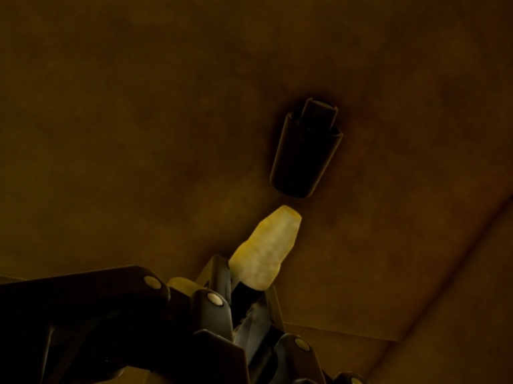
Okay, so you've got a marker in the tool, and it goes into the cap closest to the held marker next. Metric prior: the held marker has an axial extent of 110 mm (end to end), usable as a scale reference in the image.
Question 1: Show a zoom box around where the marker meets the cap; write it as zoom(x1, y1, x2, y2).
zoom(170, 90, 360, 280)
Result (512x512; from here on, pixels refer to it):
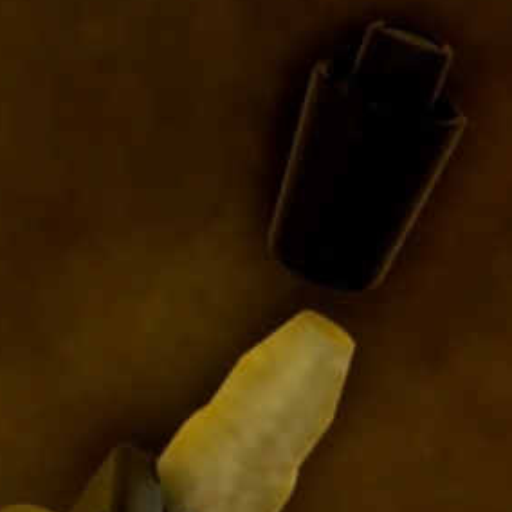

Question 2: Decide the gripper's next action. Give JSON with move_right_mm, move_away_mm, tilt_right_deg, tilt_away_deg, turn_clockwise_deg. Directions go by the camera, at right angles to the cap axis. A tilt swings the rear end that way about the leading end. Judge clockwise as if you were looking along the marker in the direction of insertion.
{"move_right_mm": -3.8, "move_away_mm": 2.7, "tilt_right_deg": 12, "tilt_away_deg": 13, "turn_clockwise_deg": 0}

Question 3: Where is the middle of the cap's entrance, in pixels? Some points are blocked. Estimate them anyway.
[324, 258]

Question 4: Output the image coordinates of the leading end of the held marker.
[328, 328]

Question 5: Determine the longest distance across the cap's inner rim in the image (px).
114 px

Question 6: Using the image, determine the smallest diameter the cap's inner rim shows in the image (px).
46 px

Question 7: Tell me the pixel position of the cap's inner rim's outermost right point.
[378, 279]

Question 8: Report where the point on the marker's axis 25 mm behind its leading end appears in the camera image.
[225, 476]

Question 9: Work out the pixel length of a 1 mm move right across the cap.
7.8

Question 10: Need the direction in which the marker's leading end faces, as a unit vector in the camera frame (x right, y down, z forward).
[0.53, -0.81, -0.25]
